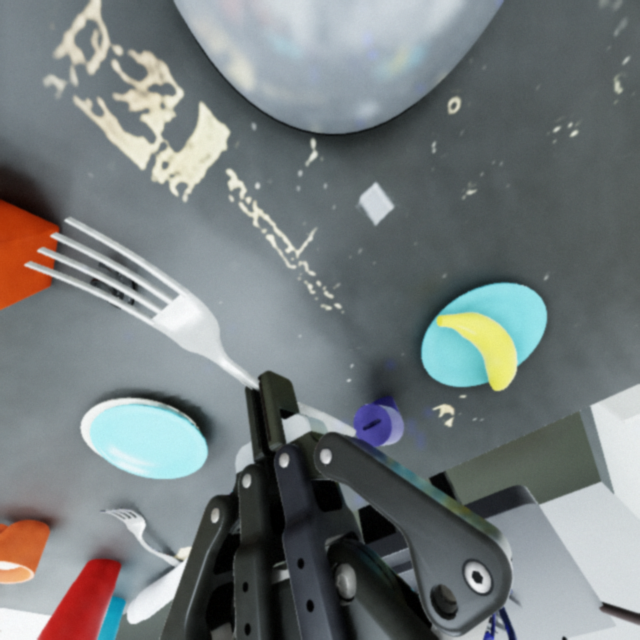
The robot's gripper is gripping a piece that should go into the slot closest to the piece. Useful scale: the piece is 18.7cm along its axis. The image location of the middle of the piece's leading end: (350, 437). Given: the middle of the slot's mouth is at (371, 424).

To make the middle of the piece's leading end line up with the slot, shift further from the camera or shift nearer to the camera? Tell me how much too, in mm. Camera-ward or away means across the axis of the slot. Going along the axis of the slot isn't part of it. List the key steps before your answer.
Leading end at (350, 437), slot at (371, 424)
Gap along the axis ≈ 19.4 mm
Pushed straight in, it lands at (360, 436)
Its miss has a component of 12.2 px further from the camera
Scale that way ≈ 1.21 px/mm
Offset = 12.2 / 1.21 = 10.1 mm
So: Nearer, 10.1 mm
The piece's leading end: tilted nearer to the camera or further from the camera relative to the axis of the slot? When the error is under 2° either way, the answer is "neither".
Nearer
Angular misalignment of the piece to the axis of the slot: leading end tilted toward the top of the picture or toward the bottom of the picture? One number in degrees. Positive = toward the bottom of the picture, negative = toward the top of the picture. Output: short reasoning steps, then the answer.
Leading end at (350, 437)
50 mm back along its center line: (309, 412)
If it were straight, that would be at (313, 439)
The difference has a component of 28.0 px toward the top of the picture
At about 1.82 px/mm, that's 28.0 / 1.82 = 15.4 mm
Its rear end leans asin(15.4 / 50) = 18° that way, so its leading end points toward the bottom of the picture
So: 18
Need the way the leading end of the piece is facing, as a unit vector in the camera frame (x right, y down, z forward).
[0.57, 0.57, 0.59]
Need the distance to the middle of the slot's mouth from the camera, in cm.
22.2 cm
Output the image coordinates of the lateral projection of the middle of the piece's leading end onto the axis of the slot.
(362, 424)
